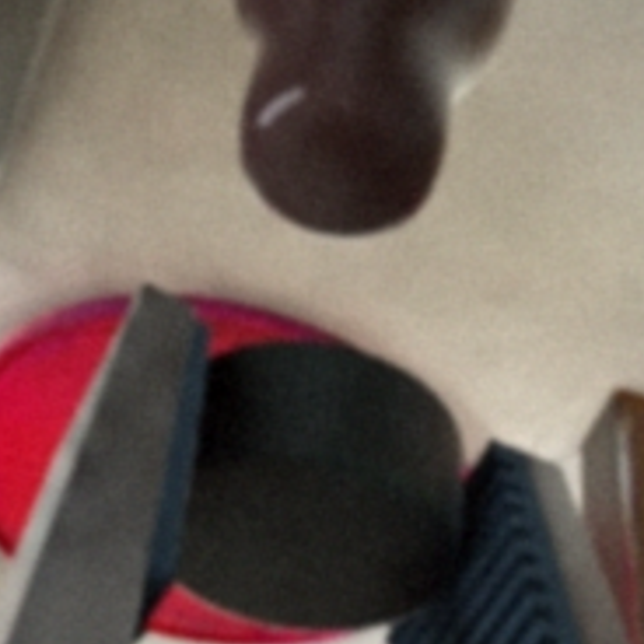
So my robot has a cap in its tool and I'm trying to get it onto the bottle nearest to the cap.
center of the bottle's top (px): [335, 175]
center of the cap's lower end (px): [314, 439]
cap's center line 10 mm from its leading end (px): [301, 515]
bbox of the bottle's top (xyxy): [251, 103, 420, 241]
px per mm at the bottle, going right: 8.1
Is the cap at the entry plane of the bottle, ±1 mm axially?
no
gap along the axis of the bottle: 36.8 mm
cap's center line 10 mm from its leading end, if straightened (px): [301, 513]
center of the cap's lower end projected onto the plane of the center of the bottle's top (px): [352, 223]
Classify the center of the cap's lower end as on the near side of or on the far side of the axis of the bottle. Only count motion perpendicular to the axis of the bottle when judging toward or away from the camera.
far side
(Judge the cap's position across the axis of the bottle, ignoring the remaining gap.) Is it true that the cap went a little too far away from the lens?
Yes
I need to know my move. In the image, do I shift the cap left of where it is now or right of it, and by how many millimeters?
Left of it, 3.2 mm
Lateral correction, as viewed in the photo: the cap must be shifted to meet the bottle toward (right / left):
Left
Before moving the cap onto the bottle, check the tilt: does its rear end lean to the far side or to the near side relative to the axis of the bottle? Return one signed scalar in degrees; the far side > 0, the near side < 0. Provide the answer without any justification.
2
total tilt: 2°
